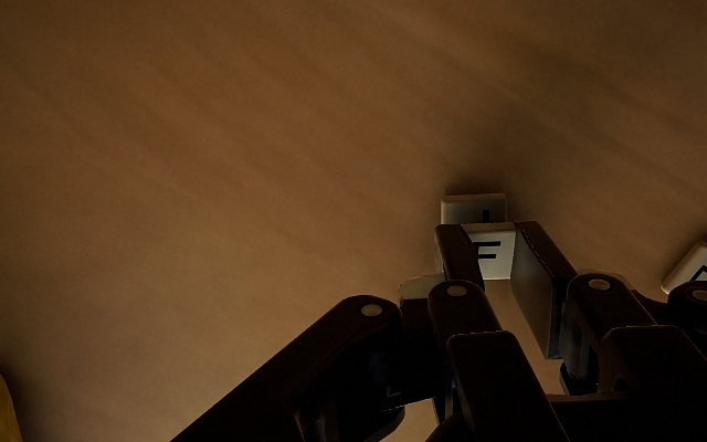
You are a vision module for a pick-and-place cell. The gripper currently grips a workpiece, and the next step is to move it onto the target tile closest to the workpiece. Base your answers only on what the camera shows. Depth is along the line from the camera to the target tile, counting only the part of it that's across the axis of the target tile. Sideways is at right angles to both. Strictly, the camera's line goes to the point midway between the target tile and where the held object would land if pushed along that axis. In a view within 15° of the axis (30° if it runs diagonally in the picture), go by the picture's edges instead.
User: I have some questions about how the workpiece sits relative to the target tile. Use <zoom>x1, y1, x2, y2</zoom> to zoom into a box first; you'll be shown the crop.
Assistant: <zoom>430, 170, 570, 310</zoom>
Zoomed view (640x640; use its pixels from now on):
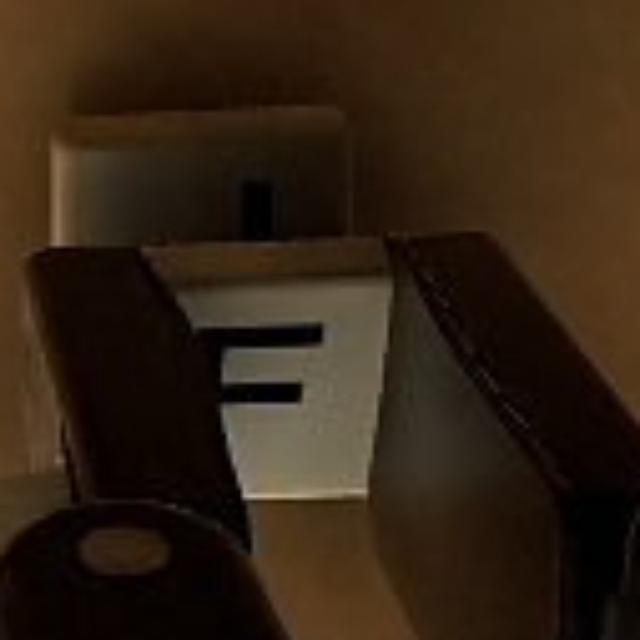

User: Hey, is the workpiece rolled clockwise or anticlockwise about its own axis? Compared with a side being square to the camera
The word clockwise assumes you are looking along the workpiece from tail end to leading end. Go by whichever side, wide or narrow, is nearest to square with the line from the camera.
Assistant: Clockwise

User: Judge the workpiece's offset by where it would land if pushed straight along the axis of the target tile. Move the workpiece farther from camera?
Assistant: No

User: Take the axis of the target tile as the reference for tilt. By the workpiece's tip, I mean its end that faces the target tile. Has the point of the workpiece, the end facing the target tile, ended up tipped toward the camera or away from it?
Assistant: Toward the camera

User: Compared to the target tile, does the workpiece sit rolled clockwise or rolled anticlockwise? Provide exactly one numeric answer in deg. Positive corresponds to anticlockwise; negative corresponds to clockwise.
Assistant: -1
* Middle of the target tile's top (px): (206,266)
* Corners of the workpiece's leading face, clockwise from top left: (102,241), (411,228), (375,458), (86,469)
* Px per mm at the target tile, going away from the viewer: 14.3
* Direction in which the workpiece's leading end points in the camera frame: [-0.01, -0.61, 0.80]
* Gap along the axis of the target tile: 3.9 mm
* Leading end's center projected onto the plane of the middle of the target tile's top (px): (231,327)
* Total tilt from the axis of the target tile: 15°
